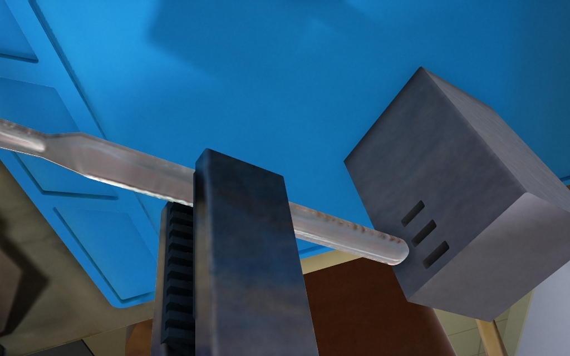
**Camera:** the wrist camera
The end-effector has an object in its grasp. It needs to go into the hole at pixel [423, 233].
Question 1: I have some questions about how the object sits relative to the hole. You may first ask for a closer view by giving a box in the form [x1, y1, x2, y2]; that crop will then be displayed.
[320, 190, 460, 330]
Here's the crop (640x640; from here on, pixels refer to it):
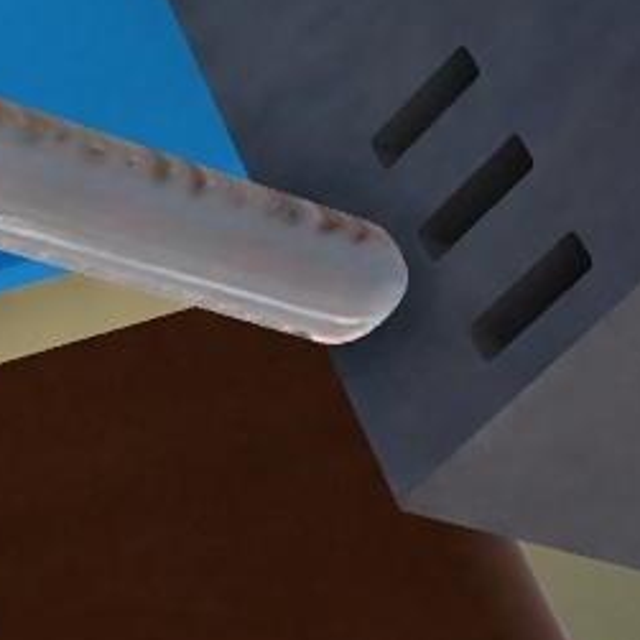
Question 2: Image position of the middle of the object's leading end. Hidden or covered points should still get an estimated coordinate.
[390, 301]
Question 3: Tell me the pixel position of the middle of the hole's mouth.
[474, 198]
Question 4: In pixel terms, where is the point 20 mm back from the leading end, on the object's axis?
[189, 238]
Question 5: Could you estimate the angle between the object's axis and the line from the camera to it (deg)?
45
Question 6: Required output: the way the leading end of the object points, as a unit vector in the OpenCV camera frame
[0.82, 0.30, 0.48]
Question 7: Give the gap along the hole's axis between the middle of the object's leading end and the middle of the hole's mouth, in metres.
0.003
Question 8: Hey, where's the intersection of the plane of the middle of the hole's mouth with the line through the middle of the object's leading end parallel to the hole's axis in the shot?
[418, 310]
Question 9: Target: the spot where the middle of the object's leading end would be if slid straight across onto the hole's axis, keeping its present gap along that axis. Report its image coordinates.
[446, 188]
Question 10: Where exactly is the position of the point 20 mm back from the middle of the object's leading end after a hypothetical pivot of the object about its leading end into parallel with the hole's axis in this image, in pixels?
[187, 237]
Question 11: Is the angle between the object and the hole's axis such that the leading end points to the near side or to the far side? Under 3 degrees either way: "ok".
ok
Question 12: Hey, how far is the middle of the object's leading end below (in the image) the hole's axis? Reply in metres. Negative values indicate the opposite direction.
0.009
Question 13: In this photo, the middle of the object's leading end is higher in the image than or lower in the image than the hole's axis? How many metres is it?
0.009 m lower
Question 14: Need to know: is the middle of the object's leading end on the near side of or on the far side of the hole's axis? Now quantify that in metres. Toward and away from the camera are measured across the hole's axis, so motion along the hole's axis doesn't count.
0.002 m to the far side
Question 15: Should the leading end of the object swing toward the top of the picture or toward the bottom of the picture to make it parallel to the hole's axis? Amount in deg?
0 degrees
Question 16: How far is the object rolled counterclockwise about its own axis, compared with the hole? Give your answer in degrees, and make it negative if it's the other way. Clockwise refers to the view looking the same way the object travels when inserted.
12
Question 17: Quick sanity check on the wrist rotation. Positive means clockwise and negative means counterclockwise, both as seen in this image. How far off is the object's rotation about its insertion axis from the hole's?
-12°
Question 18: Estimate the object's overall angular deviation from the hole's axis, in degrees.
1
